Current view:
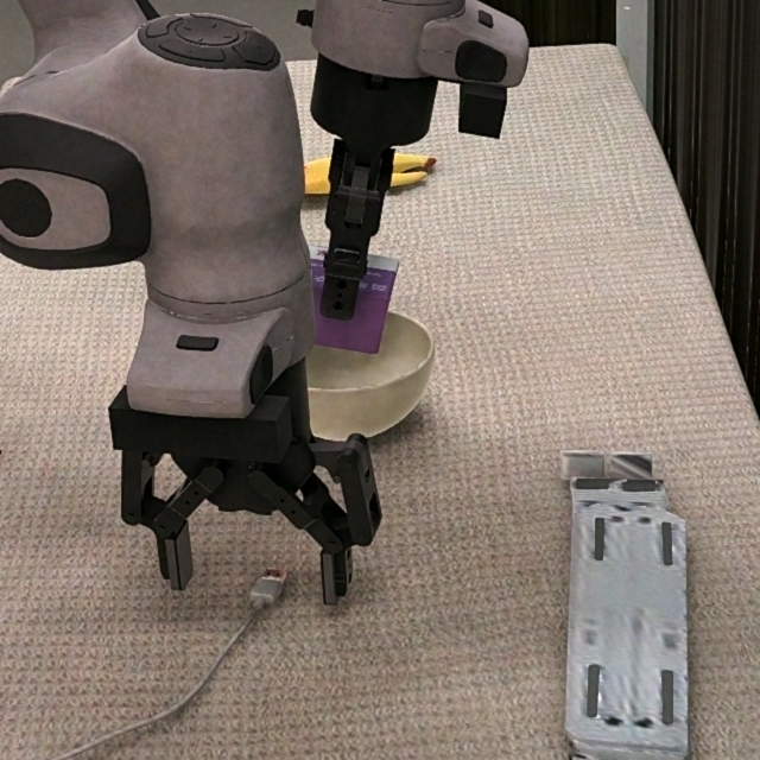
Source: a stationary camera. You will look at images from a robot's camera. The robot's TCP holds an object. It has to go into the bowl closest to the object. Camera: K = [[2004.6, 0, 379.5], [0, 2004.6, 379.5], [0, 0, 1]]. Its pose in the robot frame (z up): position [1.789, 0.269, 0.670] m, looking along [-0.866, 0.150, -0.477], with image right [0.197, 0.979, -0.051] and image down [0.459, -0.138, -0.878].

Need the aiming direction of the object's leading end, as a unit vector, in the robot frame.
[-0.03, -0.21, -0.98]
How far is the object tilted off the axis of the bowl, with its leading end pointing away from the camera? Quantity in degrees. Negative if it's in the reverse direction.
0
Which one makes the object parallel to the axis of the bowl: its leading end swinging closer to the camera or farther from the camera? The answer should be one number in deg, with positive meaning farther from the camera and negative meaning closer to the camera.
0
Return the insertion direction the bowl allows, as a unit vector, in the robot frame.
[0.00, 0.00, -1.00]
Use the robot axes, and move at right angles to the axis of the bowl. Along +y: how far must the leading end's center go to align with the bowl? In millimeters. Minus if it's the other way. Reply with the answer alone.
8.2
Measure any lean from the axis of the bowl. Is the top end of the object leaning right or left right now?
Right
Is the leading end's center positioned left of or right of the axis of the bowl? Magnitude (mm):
Left, 8.2 mm
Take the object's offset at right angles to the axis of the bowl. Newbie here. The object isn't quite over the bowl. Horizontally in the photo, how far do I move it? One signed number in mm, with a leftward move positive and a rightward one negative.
-8.2 mm
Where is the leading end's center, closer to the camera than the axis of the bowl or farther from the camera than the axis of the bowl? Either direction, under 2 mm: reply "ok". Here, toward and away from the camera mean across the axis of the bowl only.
ok
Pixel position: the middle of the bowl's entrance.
(343,346)
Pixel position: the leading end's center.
(329,327)
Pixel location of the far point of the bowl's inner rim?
(340,307)
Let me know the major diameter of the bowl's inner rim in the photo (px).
175 px
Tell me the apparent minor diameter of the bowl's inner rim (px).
81 px
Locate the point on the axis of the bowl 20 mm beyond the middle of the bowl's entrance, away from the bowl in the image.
(341,319)
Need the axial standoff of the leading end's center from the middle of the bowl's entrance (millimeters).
14.6 mm
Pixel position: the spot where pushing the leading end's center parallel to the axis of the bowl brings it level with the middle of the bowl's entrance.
(330,347)
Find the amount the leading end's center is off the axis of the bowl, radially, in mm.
8.2 mm
